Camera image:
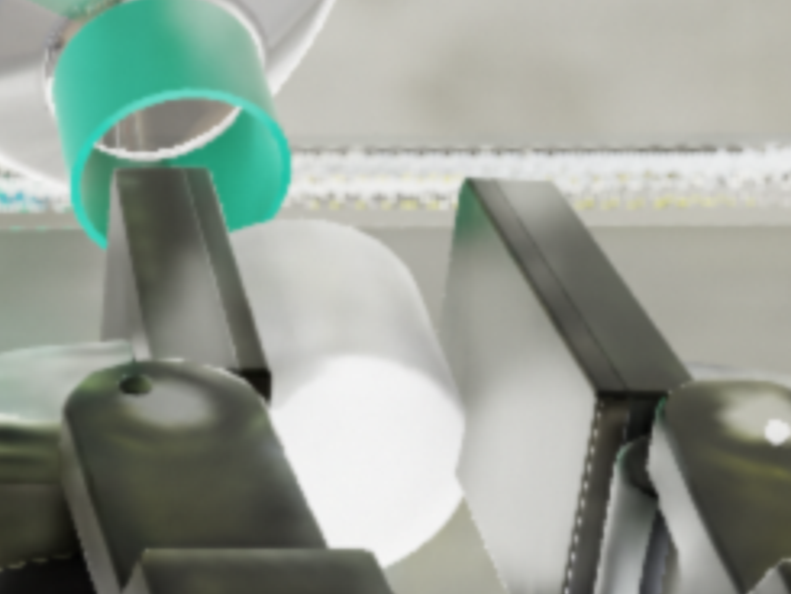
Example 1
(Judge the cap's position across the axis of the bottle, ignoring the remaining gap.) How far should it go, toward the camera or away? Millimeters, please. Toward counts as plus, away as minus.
+1.8 mm
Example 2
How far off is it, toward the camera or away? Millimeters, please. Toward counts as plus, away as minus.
-1.8 mm
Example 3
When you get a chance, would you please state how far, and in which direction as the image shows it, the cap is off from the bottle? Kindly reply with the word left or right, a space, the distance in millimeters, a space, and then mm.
right 4.8 mm
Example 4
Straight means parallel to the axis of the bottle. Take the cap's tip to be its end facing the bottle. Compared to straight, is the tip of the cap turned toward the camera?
No
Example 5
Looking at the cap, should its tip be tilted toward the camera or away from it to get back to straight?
toward
